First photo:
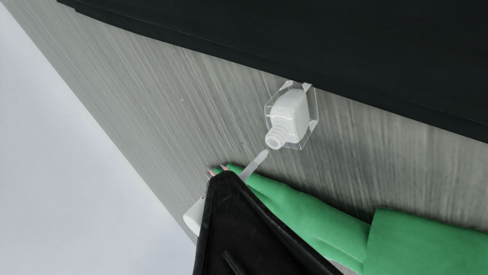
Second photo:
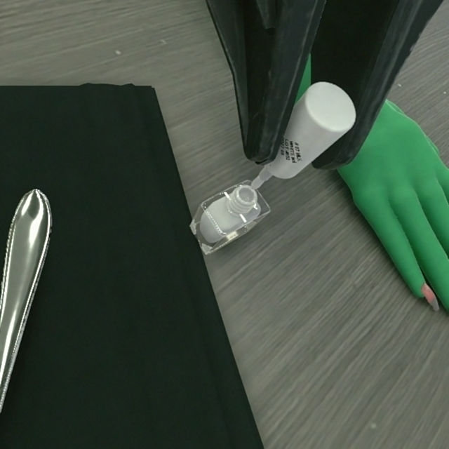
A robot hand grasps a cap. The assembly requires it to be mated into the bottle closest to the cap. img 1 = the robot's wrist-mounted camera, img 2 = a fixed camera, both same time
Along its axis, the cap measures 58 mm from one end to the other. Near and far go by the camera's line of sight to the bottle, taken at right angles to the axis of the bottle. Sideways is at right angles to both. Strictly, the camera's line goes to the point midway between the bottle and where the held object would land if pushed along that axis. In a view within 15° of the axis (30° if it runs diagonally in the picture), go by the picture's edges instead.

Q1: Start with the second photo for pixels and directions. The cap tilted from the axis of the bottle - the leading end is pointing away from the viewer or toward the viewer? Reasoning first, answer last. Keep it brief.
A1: If it were straight, the cap would be seen about 36° from end-on
It's seen about 32° from end-on
Its tail end leans 36 - 32 = 4° toward the viewer, so its leading end points away from the viewer
=> away
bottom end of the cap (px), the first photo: [267, 150]
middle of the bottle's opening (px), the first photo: [272, 143]
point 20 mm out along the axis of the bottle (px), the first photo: [254, 167]
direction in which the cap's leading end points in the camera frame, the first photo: [0.61, -0.58, 0.54]
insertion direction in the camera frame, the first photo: [0.53, -0.63, 0.56]
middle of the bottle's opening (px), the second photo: [246, 194]
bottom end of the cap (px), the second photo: [252, 187]
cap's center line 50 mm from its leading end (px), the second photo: [316, 121]
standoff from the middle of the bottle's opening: 6.5 mm
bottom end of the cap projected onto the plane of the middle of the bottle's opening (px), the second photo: [247, 194]
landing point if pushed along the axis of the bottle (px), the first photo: [272, 143]
